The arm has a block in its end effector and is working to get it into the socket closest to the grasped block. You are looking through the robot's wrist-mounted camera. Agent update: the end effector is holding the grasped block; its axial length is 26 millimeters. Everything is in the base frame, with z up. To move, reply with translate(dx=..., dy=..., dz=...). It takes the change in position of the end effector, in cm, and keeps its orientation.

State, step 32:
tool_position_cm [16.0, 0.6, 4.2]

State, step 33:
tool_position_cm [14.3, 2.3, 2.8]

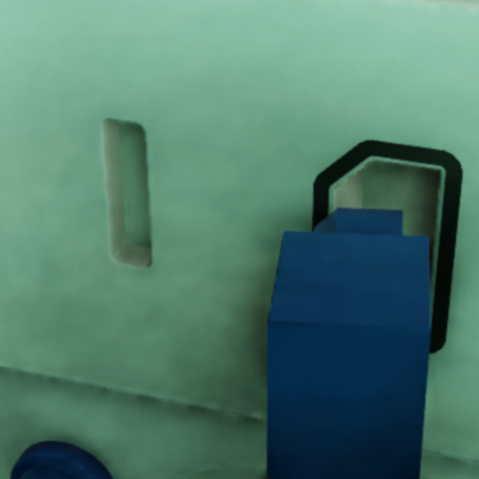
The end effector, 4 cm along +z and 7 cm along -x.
translate(dx=-7.0, dy=0.0, dz=4.0)
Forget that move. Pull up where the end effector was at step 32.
[16.0, 0.6, 4.2]
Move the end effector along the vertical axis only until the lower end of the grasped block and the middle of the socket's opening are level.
translate(dx=0.0, dy=0.0, dz=-0.8)
